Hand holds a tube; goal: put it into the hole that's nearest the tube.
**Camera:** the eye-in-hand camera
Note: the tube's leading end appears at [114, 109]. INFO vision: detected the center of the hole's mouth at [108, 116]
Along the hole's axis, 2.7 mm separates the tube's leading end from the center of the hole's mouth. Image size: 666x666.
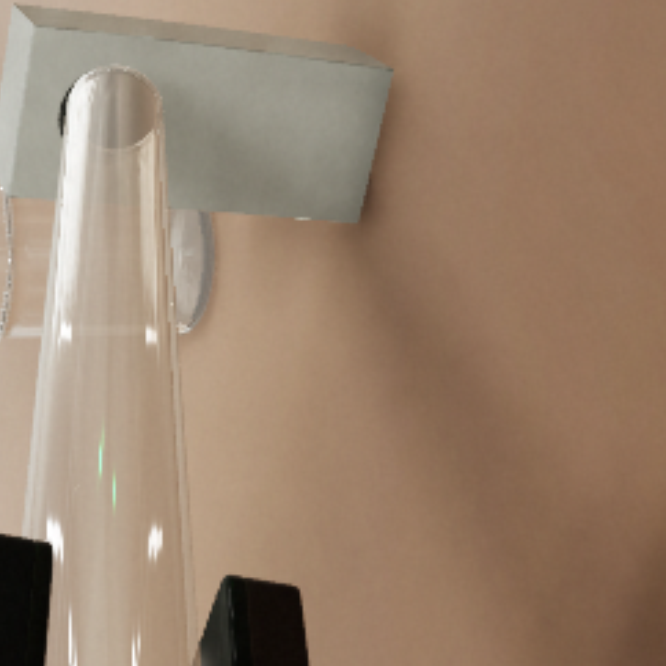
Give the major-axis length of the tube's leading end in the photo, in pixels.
96 px

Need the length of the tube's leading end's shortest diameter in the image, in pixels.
89 px

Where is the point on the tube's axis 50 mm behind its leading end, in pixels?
[112, 222]

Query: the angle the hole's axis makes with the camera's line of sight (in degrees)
22°

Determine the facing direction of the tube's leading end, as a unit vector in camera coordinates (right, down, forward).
[-0.02, -0.54, 0.84]

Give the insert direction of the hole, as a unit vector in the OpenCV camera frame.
[-0.29, -0.45, 0.84]

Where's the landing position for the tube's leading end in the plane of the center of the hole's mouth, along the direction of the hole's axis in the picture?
[110, 106]

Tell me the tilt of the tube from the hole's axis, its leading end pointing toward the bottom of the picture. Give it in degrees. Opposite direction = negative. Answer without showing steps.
-4

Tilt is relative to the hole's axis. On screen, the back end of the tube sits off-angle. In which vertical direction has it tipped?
Down

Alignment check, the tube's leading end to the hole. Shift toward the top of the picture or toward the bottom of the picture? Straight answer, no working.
down

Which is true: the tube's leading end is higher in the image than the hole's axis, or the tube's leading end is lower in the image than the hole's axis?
higher

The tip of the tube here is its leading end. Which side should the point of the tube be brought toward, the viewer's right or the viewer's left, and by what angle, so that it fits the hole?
The viewer's left, 15°

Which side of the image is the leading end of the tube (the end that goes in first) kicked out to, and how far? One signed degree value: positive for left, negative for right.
-15°
